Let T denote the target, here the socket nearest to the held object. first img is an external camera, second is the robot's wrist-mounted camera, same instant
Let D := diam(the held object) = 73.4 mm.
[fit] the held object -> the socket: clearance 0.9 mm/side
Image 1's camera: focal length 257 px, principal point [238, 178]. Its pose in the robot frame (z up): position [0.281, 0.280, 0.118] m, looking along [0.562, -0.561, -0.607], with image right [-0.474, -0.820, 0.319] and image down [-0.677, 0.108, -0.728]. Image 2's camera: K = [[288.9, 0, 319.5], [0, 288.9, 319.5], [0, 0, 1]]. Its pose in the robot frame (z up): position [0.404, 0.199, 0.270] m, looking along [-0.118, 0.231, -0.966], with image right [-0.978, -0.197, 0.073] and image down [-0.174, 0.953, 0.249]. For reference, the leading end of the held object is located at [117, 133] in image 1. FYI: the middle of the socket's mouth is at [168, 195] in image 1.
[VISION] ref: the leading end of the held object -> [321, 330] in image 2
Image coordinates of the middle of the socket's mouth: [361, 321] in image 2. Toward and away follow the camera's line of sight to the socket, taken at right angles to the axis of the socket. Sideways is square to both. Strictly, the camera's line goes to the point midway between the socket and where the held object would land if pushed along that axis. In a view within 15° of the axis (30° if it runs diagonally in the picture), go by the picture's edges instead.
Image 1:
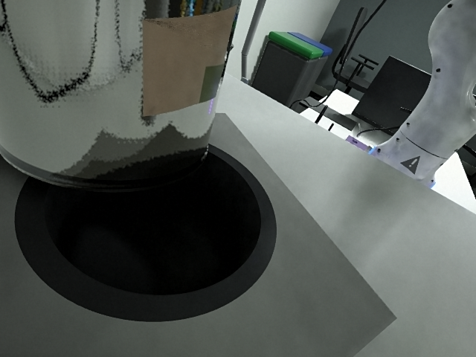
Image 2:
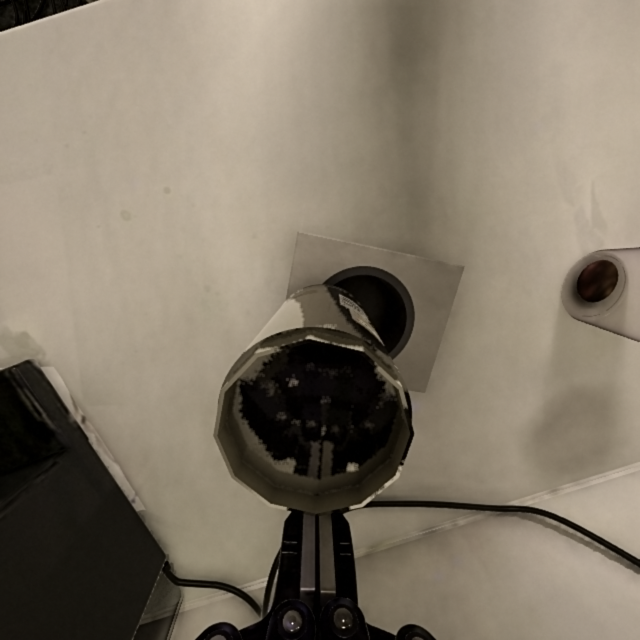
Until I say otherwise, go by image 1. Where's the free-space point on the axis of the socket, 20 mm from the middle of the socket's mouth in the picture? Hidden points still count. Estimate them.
[177, 153]
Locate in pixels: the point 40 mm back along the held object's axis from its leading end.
[118, 22]
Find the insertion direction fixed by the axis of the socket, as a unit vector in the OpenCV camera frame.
[-0.32, 0.73, 0.61]
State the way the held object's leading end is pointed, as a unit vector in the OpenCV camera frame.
[-0.26, 0.79, 0.55]
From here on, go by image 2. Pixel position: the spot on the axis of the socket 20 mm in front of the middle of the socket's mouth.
[367, 328]
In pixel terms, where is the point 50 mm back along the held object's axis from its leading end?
[319, 352]
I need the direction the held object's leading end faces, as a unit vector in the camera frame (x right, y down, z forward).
[0.03, -0.24, 0.97]
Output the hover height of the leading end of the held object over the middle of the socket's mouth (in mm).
6.6 mm
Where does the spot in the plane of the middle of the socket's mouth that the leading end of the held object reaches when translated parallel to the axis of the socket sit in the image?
[321, 328]
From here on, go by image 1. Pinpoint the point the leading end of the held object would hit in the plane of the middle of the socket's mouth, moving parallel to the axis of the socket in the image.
[117, 146]
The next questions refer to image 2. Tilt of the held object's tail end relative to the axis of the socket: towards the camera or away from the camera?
Towards
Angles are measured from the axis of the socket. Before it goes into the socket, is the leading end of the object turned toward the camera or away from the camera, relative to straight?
away
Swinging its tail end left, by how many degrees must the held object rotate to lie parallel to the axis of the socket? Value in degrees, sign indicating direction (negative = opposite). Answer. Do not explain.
-4.8
